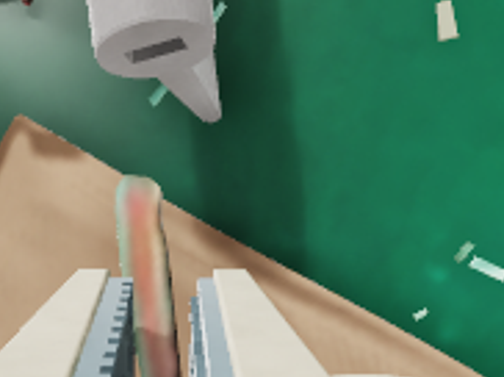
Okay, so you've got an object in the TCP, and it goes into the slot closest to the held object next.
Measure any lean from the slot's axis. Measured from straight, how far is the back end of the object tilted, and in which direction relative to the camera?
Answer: 14.8°, toward the camera

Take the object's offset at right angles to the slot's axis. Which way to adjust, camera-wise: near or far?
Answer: Far.

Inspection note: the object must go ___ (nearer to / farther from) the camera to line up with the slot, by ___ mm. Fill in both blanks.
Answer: Farther from, 1.5 mm

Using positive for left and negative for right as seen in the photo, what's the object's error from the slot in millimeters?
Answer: +5.4 mm

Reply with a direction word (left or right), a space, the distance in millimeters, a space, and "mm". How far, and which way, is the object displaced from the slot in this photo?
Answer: left 5.4 mm

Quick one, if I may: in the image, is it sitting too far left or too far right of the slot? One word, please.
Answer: left

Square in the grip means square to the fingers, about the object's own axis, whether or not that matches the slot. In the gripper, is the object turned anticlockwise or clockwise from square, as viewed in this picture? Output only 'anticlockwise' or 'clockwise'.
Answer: anticlockwise

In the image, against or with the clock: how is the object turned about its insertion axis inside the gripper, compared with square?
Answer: against the clock
